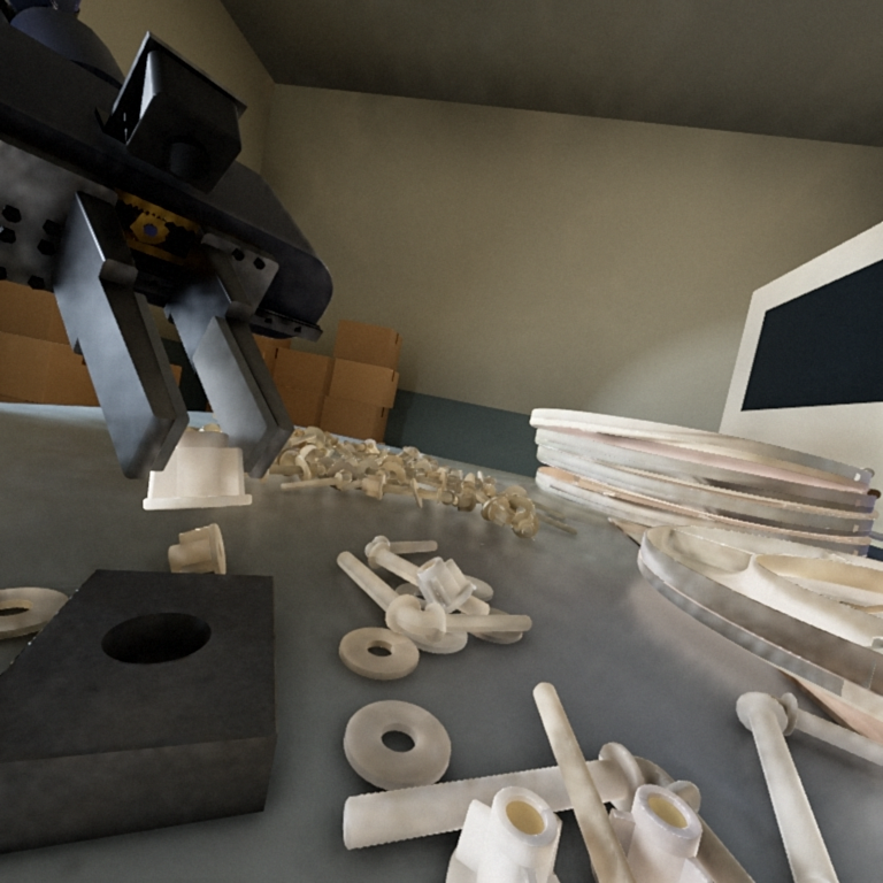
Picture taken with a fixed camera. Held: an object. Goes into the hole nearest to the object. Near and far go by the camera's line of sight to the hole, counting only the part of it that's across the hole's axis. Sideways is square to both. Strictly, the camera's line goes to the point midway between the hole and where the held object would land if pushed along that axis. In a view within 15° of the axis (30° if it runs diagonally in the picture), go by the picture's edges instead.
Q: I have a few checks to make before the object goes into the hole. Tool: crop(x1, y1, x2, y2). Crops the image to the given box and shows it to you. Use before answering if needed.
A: crop(10, 390, 380, 760)
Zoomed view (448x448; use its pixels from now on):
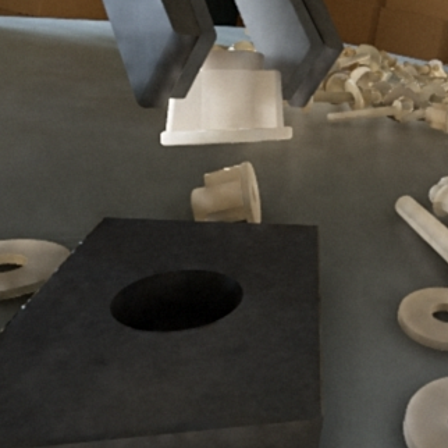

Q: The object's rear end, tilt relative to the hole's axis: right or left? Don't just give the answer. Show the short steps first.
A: Bottom at (230, 141)
10 mm back along its center line: (231, 93)
If it were straight, that would be at (238, 94)
The difference has a component of 7.0 px left
At about 5.41 px/mm, that's 7.0 / 5.41 = 1.3 mm
Its rear end leans asin(1.3 / 10) = 7° that way, so its bottom points right
Answer: Left

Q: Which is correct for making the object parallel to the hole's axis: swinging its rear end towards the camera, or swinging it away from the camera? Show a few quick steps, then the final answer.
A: Bottom at (230, 141)
10 mm back along its center line: (231, 93)
If it were straight, that would be at (238, 94)
The difference has a component of 2.5 px away from the camera
At about 0.97 px/mm, that's 2.5 / 0.97 = 2.6 mm
Its rear end leans asin(2.6 / 10) = 15° that way, so its bottom points towards the camera
Answer: Towards

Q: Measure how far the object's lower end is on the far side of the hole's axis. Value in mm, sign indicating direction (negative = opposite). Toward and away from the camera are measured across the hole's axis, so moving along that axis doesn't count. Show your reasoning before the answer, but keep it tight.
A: Bottom at (230, 141), hole at (180, 297)
Gap along the axis ≈ 37.8 mm
Pushed straight in, it lands at (201, 312)
Its miss has a component of 16.1 px towards the camera
Scale that way ≈ 2.61 px/mm
Offset = 16.1 / 2.61 = 6.2 mm
Answer: -6.2
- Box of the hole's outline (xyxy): [110, 269, 242, 332]
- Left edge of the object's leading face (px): (161, 144)
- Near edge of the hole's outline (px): (173, 331)
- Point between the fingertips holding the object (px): (250, 72)
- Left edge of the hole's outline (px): (110, 302)
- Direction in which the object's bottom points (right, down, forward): [0.04, 0.99, -0.10]
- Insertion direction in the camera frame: [-0.20, 0.98, 0.06]
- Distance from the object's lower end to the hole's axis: 7.5 mm
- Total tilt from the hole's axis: 17°
